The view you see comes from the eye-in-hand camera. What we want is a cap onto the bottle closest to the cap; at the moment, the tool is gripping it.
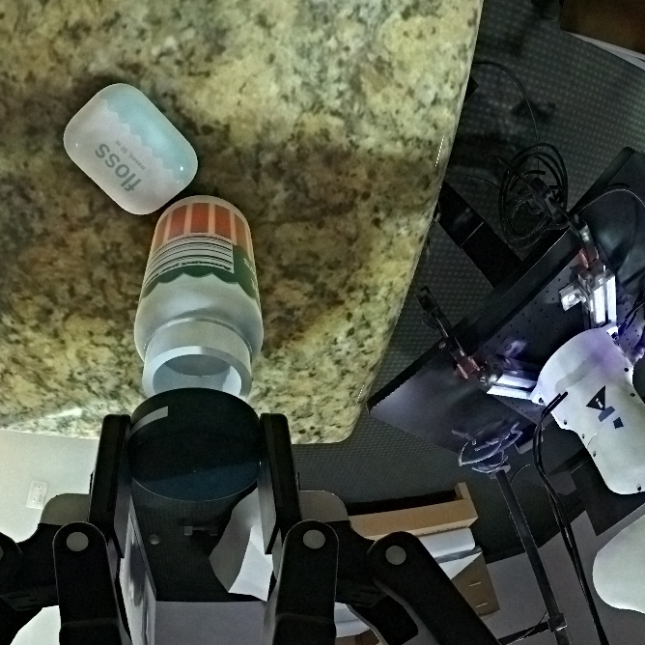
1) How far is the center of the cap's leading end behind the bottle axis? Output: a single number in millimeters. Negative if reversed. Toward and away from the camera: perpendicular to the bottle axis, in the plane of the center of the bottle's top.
-5

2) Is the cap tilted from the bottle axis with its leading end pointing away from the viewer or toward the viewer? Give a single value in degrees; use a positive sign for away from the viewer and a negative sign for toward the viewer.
2

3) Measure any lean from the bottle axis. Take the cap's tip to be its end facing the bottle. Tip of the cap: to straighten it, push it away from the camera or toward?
Toward

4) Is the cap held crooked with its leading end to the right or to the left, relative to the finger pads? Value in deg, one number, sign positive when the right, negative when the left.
0

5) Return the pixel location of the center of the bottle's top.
(196, 385)

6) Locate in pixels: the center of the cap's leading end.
(194, 431)

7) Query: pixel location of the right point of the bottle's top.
(252, 386)

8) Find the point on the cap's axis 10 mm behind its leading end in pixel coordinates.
(194, 457)

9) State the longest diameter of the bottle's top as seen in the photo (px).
109 px

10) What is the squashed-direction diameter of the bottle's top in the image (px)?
72 px

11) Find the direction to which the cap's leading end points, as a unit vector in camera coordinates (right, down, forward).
[-0.06, -0.54, 0.84]

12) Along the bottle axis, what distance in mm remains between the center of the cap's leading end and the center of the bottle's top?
23 mm

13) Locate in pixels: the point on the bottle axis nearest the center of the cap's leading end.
(196, 439)

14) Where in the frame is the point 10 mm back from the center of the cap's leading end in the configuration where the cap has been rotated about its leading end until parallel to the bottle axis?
(194, 458)

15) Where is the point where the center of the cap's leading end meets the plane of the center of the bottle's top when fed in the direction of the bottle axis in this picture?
(195, 376)
